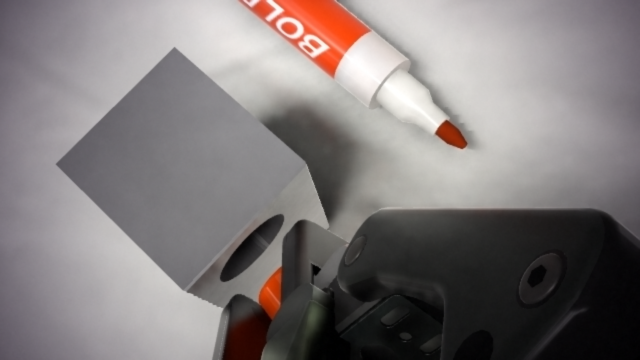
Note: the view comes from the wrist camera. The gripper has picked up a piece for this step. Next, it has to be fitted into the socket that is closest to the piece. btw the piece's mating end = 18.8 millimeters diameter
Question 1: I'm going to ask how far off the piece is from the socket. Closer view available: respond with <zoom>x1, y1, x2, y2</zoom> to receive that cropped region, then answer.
<zoom>180, 190, 340, 350</zoom>
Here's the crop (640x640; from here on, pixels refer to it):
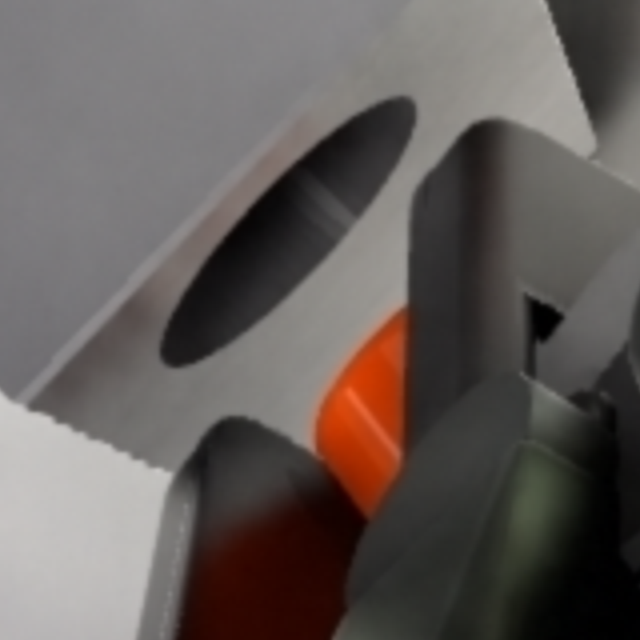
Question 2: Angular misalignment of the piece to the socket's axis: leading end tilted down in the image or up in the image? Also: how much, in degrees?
Up, 5°
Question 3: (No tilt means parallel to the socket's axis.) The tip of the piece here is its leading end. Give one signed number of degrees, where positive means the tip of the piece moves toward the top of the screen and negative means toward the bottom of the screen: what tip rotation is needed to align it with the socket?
-5
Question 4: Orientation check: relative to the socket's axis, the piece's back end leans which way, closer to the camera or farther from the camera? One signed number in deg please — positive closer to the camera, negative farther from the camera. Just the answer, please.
8
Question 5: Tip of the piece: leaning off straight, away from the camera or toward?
Away
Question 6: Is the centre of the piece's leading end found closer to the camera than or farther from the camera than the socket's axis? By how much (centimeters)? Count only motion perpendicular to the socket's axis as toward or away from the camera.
Farther, 0.30 cm
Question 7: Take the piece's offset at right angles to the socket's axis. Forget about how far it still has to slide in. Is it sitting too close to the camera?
No
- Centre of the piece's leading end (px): [424, 352]
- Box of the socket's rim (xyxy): [160, 96, 417, 366]
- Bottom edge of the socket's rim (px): [166, 366]
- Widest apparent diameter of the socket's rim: 362 px
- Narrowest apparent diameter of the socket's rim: 90 px
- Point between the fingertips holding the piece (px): [475, 401]
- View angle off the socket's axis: 76°
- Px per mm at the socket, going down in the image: 17.7
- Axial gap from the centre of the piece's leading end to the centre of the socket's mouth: 0.98 cm
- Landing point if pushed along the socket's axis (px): [303, 238]
